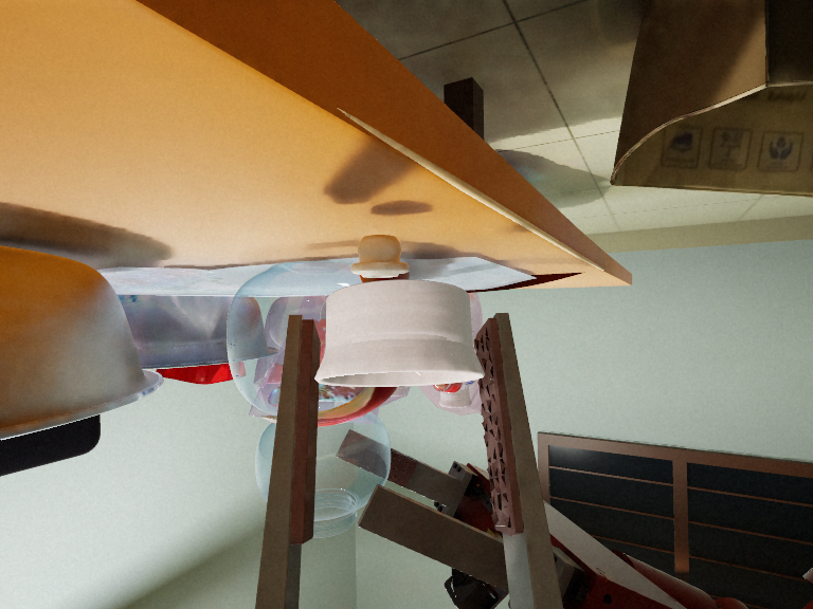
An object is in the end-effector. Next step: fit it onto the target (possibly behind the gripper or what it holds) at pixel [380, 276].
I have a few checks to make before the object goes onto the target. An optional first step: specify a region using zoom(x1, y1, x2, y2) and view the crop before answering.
zoom(300, 230, 500, 430)
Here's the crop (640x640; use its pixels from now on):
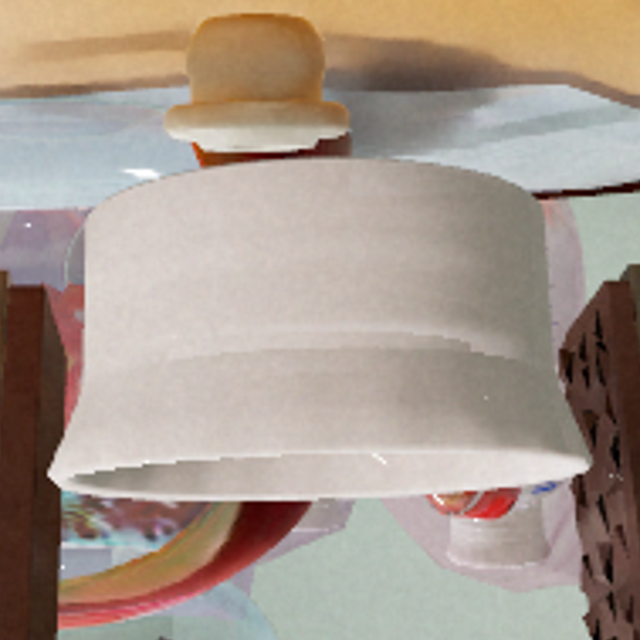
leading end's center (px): (315, 224)
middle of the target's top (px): (257, 148)
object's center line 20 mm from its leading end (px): (321, 442)
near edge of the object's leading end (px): (319, 156)
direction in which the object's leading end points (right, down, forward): [-0.03, -0.97, 0.25]
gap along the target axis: 7 mm
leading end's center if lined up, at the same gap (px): (258, 225)
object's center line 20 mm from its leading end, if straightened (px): (319, 442)
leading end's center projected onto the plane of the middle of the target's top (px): (314, 145)
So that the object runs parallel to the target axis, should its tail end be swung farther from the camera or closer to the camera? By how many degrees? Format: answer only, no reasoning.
farther, 13.8°
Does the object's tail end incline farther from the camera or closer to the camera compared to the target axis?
closer
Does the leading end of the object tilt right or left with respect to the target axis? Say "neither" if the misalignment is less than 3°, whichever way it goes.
neither
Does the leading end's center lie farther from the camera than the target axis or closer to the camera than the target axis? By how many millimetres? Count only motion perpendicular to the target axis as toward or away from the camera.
Hard to tell from this view: probably between 7 mm closer and 11 mm farther. A closer look or another angle would help.
